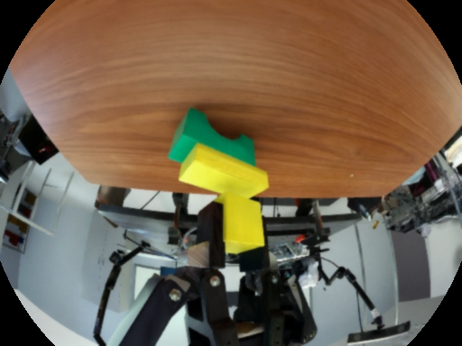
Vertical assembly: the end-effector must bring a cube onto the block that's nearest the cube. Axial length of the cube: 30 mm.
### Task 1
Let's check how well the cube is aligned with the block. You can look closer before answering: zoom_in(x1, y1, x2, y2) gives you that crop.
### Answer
zoom_in(150, 110, 330, 290)
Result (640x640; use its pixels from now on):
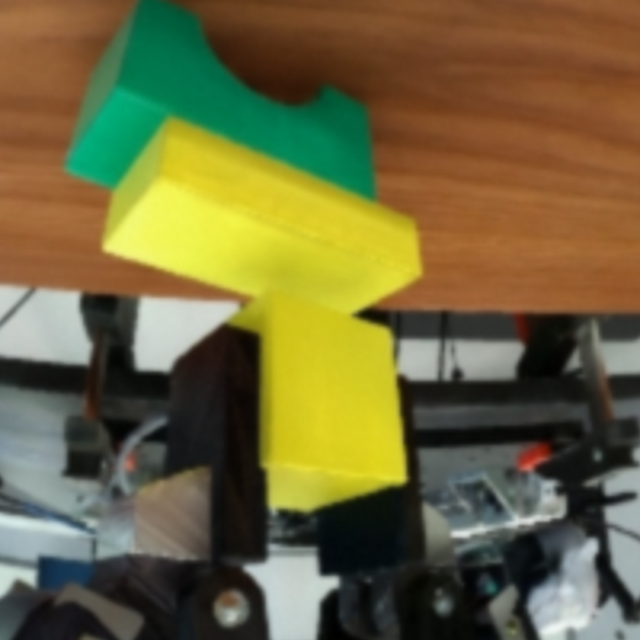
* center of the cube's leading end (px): [288, 339]
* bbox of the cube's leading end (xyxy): [186, 284, 393, 379]
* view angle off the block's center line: 61 degrees
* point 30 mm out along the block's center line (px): [262, 412]
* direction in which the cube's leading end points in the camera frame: [-0.03, -0.79, 0.61]
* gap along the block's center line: 14.5 mm
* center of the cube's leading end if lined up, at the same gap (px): [264, 333]
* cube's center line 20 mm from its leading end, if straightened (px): [287, 440]
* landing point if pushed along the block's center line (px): [288, 273]
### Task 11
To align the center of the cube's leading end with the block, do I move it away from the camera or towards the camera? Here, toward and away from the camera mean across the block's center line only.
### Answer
towards
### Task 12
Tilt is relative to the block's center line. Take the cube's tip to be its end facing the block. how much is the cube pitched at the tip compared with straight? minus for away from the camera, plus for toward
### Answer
-5°
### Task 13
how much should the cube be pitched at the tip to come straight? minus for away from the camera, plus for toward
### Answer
+5°
